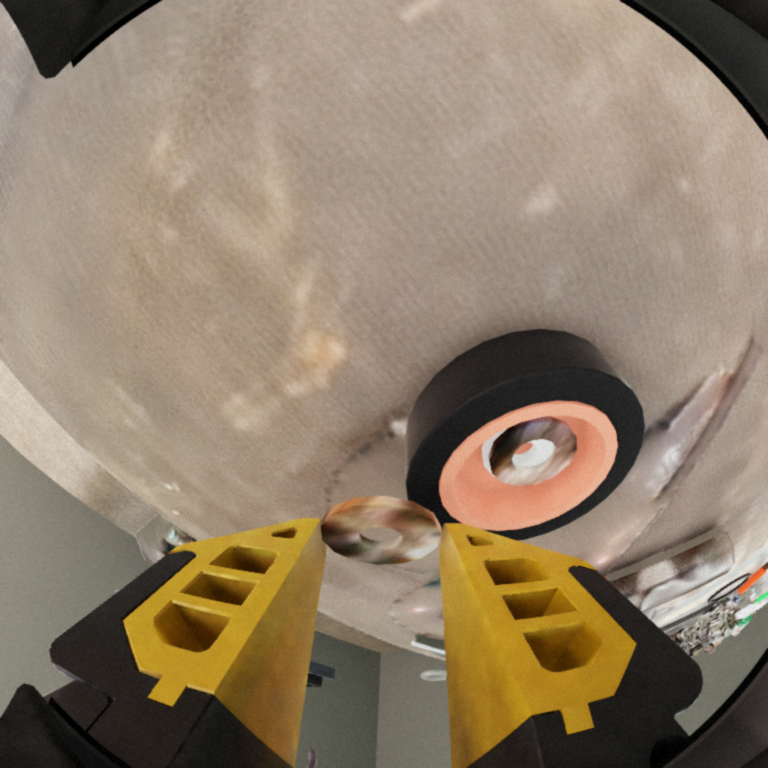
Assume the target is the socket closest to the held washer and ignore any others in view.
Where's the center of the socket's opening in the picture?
(531, 478)
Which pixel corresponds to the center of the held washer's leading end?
(380, 530)
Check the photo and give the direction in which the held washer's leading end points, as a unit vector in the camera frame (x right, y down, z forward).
[0.03, -0.58, 0.81]
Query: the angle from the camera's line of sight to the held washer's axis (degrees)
58 degrees
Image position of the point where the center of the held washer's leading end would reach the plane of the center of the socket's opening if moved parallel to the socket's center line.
(382, 492)
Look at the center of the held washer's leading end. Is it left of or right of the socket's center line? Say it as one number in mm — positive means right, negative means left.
-41.1
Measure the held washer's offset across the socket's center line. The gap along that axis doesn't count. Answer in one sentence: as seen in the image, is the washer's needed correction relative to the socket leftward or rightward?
Its needed correction is rightward.
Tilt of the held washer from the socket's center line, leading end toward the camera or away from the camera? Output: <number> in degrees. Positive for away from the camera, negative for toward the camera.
-1
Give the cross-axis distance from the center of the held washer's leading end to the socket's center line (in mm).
41.2 mm
